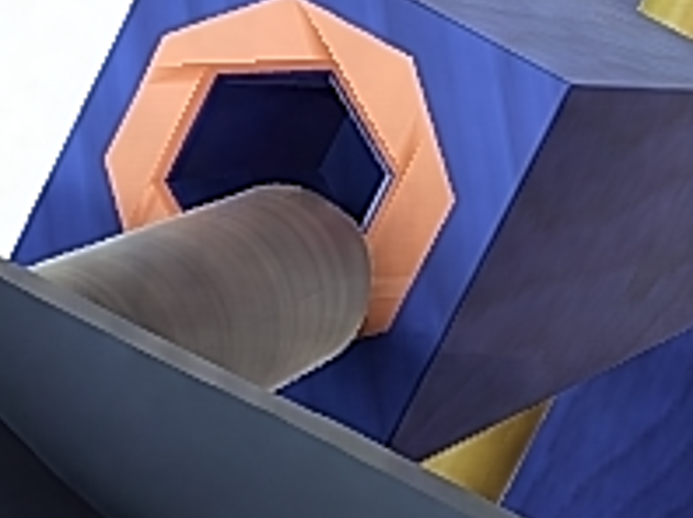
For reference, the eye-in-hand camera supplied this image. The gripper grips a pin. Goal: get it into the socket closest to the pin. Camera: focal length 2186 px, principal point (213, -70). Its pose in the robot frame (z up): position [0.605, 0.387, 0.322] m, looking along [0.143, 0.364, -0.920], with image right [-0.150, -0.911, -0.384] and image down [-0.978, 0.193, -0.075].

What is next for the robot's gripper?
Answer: Swing the pin's rear end 6° up in the image and 3° closer to the camera, pivoting on its leading end. Move the pin 5 mm up in the image and 3 mm farther from the camera. Then slide it straight in.

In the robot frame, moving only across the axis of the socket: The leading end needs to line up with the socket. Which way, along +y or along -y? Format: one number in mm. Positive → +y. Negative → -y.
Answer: 3

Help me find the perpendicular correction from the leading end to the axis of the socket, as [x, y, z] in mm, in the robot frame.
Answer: [5.0, 2.8, 0.0]

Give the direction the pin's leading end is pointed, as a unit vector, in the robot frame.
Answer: [0.10, -0.06, -0.99]

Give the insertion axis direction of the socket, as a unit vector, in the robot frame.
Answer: [0.00, 0.00, -1.00]

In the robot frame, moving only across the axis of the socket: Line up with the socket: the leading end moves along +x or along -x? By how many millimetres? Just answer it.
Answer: +x, 5 mm

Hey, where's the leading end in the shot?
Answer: (318, 260)

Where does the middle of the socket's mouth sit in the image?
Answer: (273, 177)

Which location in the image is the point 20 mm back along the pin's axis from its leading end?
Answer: (160, 332)

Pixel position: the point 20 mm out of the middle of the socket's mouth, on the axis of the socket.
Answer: (128, 189)

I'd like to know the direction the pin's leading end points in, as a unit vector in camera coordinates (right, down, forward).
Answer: [0.42, -0.03, 0.91]

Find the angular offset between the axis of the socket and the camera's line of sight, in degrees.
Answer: 21°

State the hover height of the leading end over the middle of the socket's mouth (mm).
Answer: 2 mm

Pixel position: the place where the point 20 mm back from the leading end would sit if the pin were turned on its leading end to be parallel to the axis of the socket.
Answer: (175, 287)

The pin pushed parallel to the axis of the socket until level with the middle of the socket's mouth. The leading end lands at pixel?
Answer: (332, 258)

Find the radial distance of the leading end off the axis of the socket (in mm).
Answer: 6 mm
